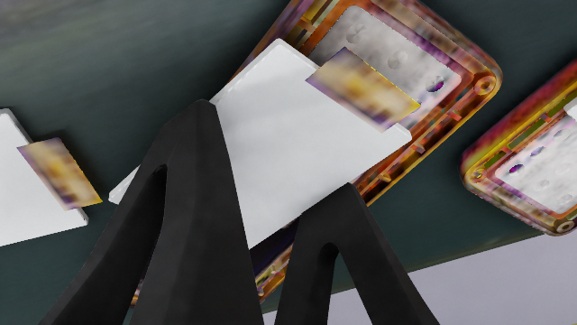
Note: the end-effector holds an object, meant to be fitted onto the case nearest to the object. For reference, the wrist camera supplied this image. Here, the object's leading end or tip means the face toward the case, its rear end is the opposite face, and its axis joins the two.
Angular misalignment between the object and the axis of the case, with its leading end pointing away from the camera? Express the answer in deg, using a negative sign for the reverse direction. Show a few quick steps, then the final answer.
Leading end at (256, 162)
10 mm back along its center line: (260, 197)
If it were straight, that would be at (261, 194)
The difference has a component of 2.7 px farther from the camera
At about 3.09 px/mm, that's 2.7 / 3.09 = 0.9 mm
Its rear end leans asin(0.9 / 10) = 5° that way, so its leading end points closer to the camera
Answer: -5

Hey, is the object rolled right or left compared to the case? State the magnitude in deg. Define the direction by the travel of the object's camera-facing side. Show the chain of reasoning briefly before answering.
Across its leading end, its midline runs from (181, 222) to (351, 88)
Matched to the case, that would run from (192, 226) to (339, 81)
So it's rolled about 7° right
Answer: Right, 7 degrees

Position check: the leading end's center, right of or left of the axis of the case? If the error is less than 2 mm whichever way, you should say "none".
none

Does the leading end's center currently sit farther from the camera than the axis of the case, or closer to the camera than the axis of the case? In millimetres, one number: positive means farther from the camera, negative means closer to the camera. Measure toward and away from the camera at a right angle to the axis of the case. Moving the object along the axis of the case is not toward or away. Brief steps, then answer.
Leading end at (256, 162), case at (268, 196)
Gap along the axis ≈ 6.9 mm
Pushed straight on, it lands at (253, 142)
Its miss has a component of 55.5 px closer to the camera
Scale that way ≈ 2.81 px/mm
Offset = 55.5 / 2.81 = 19.8 mm
Answer: -19.8

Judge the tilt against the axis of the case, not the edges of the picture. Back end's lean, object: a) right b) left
b

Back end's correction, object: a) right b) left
a

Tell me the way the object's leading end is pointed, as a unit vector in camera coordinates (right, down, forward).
[-0.11, -0.76, 0.64]
